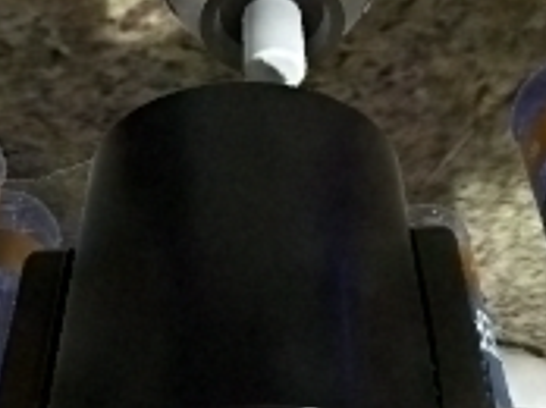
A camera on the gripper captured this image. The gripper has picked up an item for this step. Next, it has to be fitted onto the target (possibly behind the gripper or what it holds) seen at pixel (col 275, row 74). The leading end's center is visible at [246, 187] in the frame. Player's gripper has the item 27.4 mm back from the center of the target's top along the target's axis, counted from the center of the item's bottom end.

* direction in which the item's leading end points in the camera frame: [-0.04, -0.74, 0.67]
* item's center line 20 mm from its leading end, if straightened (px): [248, 295]
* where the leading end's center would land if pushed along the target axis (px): [244, 72]
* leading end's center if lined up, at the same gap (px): [282, 189]
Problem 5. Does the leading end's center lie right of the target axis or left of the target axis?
left
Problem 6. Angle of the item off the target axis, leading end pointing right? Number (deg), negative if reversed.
1
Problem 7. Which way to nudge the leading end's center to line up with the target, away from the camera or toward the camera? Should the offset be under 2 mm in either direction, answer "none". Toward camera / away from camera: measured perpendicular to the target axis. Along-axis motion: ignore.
none
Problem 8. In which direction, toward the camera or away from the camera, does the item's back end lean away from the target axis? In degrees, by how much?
0 deg
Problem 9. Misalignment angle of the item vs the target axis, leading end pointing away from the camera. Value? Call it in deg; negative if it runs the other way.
0
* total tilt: 1 deg
